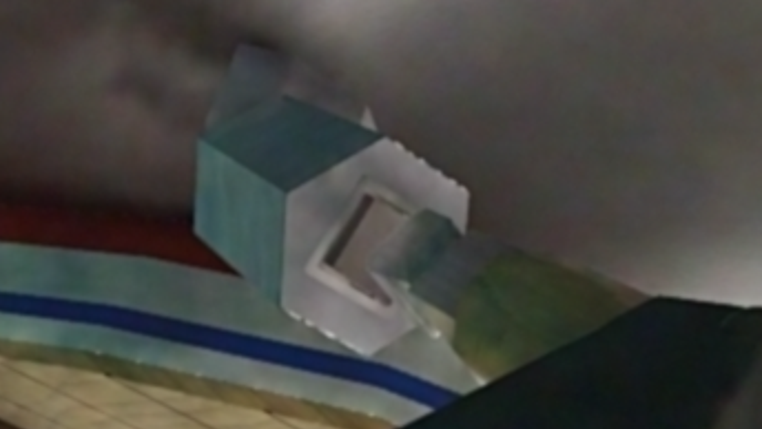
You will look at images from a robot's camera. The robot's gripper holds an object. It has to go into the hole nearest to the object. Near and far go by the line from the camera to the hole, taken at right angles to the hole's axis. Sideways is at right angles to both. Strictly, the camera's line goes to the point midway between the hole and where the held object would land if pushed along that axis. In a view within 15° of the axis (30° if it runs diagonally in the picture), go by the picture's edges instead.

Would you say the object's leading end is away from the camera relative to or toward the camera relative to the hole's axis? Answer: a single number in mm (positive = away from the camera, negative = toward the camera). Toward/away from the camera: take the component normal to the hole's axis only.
2
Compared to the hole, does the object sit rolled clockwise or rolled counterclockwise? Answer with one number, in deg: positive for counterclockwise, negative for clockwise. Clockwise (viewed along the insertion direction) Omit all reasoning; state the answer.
-18
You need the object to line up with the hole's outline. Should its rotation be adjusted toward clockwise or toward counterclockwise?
It should be adjusted toward counterclockwise.
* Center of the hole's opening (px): (377, 248)
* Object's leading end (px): (405, 258)
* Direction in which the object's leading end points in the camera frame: [-0.46, -0.21, 0.86]
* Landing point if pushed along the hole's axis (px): (396, 252)
